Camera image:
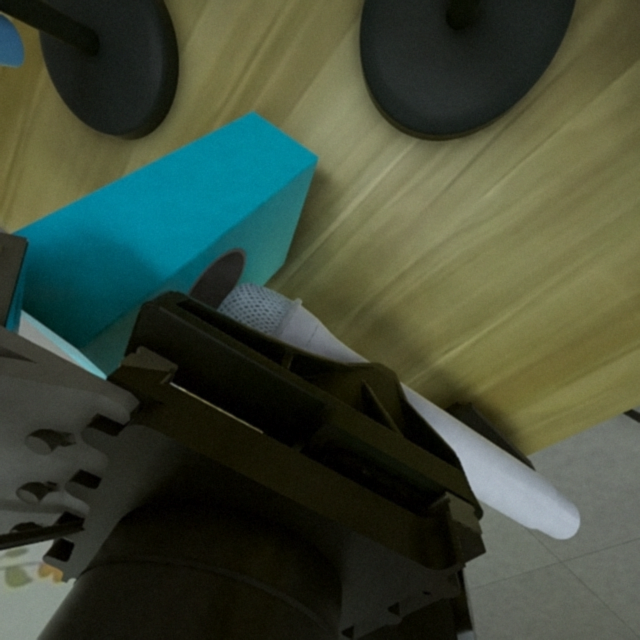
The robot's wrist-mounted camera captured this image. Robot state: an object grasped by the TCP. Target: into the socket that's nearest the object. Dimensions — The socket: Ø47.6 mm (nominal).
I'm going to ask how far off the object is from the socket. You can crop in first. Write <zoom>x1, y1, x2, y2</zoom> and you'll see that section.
<zoom>140, 230, 290, 380</zoom>
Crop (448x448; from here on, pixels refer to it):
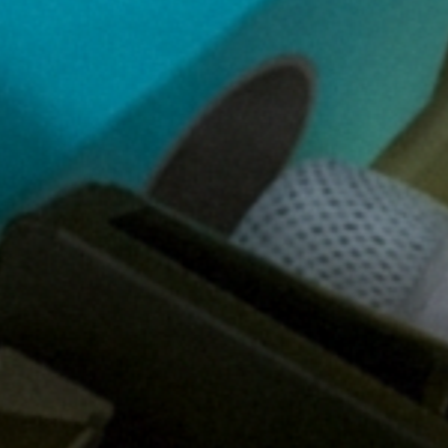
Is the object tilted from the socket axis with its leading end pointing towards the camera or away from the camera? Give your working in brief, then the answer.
If it were straight, the object would be seen about 73° from end-on
It's seen about 78° from end-on
Its back end leans 78 - 73 = 5° away from the camera, so its leading end points towards the camera
So: towards
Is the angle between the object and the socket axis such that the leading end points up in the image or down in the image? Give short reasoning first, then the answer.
Leading end at (249, 231)
10 mm back along its center line: (297, 261)
If it were straight, that would be at (294, 263)
The difference has a component of 3.2 px up in the image
At about 5.66 px/mm, that's 3.2 / 5.66 = 0.6 mm
Its back end leans asin(0.6 / 10) = 3° that way, so its leading end points down in the image
So: down
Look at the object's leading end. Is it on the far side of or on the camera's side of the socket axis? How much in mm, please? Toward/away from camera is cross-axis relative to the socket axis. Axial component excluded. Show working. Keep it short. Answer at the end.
Leading end at (249, 231), socket at (224, 179)
Gap along the axis ≈ 8.5 mm
Pushed straight in, it lands at (210, 203)
Its miss has a component of 4.0 px away from the camera
Scale that way ≈ 1.99 px/mm
Offset = 4.0 / 1.99 = 2.0 mm
So: far side, 2.0 mm
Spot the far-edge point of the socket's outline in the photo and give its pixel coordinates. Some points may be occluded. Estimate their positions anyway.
(257, 205)
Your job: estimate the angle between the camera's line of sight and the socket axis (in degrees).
70°
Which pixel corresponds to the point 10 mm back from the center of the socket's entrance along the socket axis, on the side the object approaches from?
(270, 212)
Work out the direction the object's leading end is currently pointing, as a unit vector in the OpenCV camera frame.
[-0.84, -0.54, -0.08]
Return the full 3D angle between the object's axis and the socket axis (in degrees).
6°
